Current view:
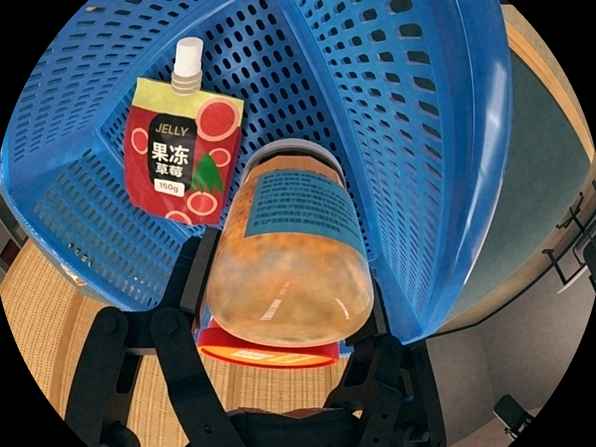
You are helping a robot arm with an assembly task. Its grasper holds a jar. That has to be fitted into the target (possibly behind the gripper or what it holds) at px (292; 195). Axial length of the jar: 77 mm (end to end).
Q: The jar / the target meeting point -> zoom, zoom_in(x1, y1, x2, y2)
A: zoom_in(150, 0, 480, 330)
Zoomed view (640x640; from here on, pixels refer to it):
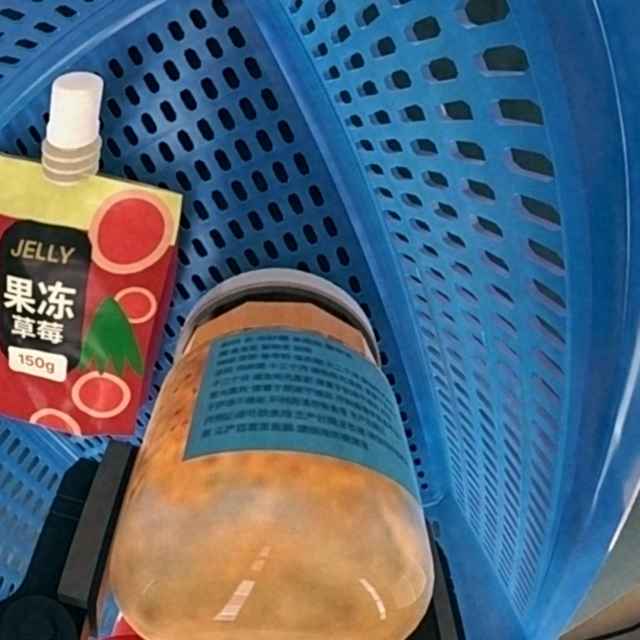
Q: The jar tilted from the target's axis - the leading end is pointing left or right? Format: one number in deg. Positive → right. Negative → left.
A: -0.3
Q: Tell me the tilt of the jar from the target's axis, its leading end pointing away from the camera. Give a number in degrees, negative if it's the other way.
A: -1.4
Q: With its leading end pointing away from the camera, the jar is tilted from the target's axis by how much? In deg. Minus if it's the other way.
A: -1.4
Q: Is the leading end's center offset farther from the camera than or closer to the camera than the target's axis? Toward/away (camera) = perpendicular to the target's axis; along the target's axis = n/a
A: closer
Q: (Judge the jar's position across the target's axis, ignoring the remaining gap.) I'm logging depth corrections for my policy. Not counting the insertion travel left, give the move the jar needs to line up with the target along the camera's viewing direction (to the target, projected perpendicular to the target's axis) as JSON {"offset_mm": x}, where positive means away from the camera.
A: {"offset_mm": 4.0}
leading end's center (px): [277, 391]
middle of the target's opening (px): [276, 379]
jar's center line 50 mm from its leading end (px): [272, 537]
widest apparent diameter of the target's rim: 193 px
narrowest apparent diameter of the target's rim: 154 px
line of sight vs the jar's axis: 40.6°
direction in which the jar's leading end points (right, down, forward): [0.01, -0.72, 0.69]
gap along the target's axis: 10.9 mm
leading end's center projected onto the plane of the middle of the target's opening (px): [278, 370]
